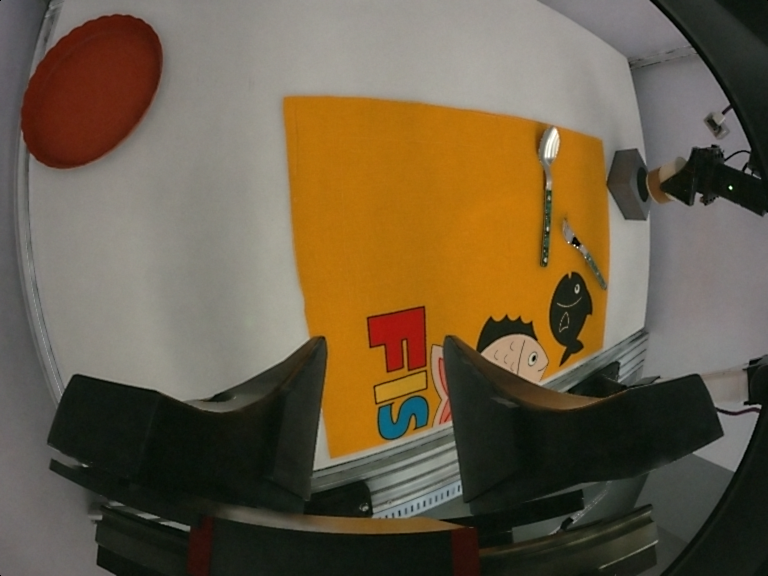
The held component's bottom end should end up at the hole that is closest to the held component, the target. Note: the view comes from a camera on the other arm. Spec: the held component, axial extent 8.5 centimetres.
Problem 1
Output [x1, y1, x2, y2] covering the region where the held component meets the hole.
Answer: [590, 140, 690, 240]
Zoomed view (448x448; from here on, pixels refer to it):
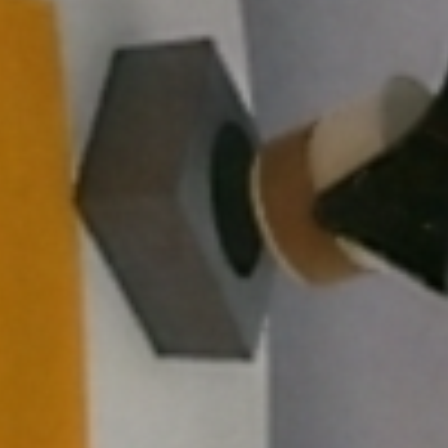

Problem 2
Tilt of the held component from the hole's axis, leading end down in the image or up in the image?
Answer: down

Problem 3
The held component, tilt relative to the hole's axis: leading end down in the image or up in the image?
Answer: down

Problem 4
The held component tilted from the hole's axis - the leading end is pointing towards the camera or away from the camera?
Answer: away

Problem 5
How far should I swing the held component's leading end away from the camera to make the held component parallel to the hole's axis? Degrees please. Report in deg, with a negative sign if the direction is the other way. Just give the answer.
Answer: -13

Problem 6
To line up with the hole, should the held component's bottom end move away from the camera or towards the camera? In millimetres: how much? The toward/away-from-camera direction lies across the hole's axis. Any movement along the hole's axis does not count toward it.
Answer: Unclear from this view: probably between 17 mm towards and 8 mm away. A closer look or another angle would help.
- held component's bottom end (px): [290, 215]
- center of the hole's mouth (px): [239, 199]
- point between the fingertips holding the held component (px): [355, 176]
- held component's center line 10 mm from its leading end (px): [306, 209]
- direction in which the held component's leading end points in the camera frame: [-0.13, 0.04, 0.99]
